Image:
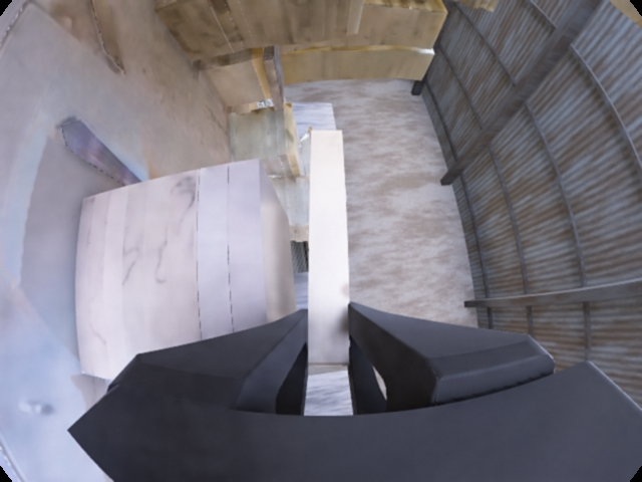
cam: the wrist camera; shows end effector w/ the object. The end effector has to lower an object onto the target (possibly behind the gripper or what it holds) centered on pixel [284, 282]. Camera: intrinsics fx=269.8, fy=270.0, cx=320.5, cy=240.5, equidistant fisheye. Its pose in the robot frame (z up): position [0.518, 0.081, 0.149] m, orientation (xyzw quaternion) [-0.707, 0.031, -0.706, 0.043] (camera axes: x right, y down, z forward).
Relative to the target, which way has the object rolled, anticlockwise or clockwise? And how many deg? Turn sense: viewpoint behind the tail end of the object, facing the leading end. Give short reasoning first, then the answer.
Across its leading end, its midline runs from [314, 362] to [314, 185]
Matched to the target, that would run from [314, 359] to [314, 179]
So it's rolled about 8° clockwise
=> clockwise, 8°

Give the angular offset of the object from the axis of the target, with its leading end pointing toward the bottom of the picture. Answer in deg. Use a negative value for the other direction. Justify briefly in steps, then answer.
Leading end at [314, 266]
10 mm back along its center line: [332, 266]
If it were straight, that would be at [332, 264]
The difference has a component of 1.8 px toward the bottom of the picture
At about 1.8 px/mm, that's 1.8 / 1.8 = 1.0 mm
Its tail end leans asin(1.0 / 10) = 6° that way, so its leading end points toward the top of the picture
=> -6

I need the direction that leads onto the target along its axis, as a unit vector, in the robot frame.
[0.00, 0.00, -1.00]

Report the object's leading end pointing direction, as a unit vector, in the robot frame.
[0.01, 0.10, -1.00]

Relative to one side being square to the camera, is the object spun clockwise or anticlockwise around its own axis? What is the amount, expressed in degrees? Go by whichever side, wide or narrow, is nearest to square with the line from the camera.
clockwise, 14°

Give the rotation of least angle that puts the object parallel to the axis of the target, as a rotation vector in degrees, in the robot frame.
[-6, 1, 0]
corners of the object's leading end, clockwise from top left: [311, 128], [317, 218], [317, 353], [308, 377]
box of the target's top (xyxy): [258, 155, 301, 404]
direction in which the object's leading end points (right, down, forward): [-1.00, 0.01, 0.01]
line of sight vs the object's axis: 88°
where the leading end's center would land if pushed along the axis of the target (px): [281, 269]
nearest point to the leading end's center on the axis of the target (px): [315, 279]
